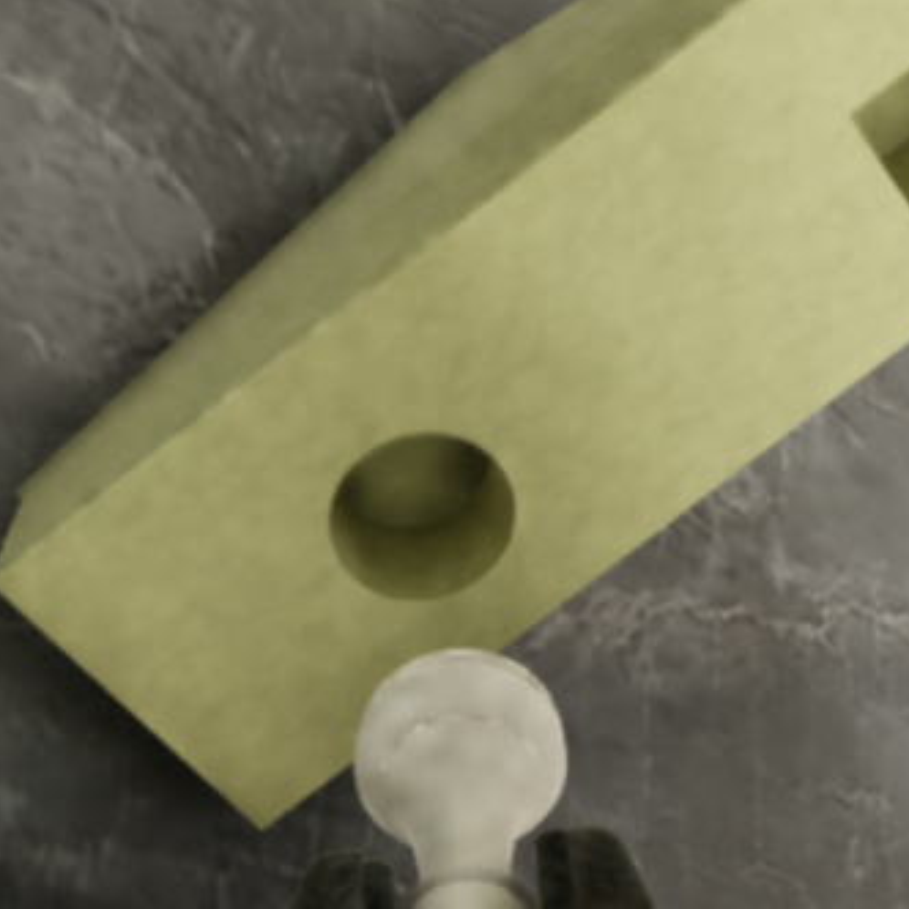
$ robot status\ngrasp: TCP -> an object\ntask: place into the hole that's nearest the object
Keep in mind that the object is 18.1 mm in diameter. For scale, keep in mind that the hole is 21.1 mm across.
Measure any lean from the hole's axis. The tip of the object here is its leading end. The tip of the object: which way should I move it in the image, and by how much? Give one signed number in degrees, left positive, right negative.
5°
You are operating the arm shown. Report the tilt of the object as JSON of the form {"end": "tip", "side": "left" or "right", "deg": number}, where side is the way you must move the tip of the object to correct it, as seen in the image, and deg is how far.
{"end": "tip", "side": "left", "deg": 5}
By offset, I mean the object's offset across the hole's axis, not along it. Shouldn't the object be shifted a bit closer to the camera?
Yes
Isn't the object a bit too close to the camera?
No
